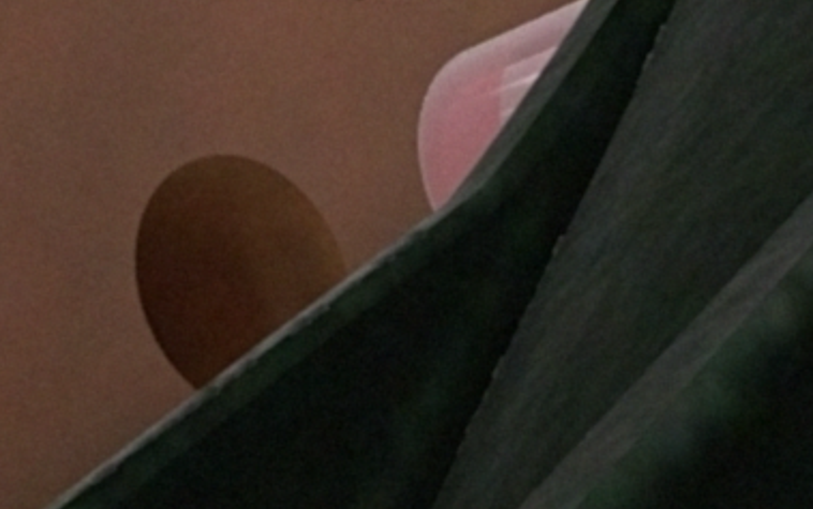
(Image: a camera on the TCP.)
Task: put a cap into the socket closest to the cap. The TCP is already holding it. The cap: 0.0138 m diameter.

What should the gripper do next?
Tilt the cap's back end 3° away from the camera, pivoting on its leading end. Shift the cap 6.9 mm toward the camera. Then slide it straight in.

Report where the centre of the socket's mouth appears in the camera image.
(247, 282)

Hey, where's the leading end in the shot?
(515, 170)

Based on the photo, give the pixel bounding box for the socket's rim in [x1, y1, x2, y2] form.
[134, 155, 350, 415]

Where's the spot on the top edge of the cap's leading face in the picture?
(466, 50)

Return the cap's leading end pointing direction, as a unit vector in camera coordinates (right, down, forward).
[-0.64, 0.27, 0.72]

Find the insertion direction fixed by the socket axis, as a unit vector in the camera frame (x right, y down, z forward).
[-0.67, 0.31, 0.68]

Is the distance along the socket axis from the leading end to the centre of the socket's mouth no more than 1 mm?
No

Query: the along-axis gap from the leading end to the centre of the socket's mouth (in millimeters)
15.6

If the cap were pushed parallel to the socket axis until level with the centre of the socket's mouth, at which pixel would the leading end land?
(330, 249)
